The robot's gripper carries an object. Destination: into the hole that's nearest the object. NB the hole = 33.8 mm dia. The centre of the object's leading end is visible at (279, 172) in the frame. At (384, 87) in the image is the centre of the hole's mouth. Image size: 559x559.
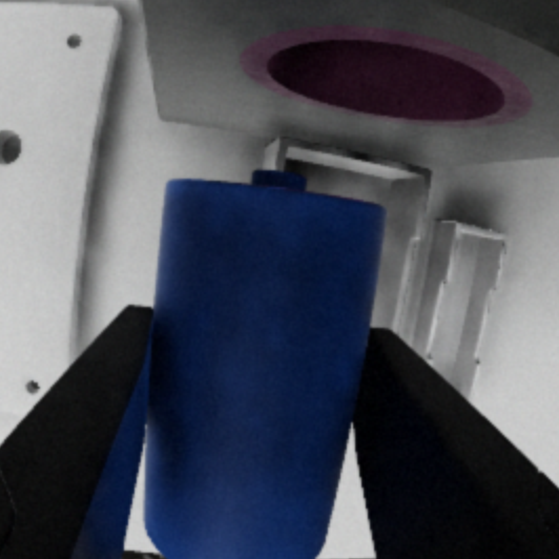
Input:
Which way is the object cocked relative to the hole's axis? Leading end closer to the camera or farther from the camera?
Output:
Closer
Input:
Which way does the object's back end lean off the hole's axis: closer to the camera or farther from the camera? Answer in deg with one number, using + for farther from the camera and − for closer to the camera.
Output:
+2
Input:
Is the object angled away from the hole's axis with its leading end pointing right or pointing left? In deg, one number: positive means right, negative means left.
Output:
-1
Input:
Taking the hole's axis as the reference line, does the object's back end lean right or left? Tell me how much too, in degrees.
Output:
1° right
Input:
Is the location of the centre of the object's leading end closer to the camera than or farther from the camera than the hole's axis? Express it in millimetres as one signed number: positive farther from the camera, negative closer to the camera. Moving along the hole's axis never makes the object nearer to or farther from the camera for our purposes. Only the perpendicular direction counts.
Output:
+4
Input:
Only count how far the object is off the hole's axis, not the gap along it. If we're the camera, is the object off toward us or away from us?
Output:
away from us
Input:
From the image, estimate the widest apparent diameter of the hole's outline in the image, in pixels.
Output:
241
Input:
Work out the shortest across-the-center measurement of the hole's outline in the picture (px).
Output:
73
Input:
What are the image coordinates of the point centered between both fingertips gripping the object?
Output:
(249, 342)
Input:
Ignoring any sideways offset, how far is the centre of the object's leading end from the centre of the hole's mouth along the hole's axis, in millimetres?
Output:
14 mm
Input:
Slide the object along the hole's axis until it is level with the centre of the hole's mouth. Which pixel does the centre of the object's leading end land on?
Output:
(293, 81)
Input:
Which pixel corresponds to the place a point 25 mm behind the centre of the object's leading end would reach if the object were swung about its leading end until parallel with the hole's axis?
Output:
(254, 337)
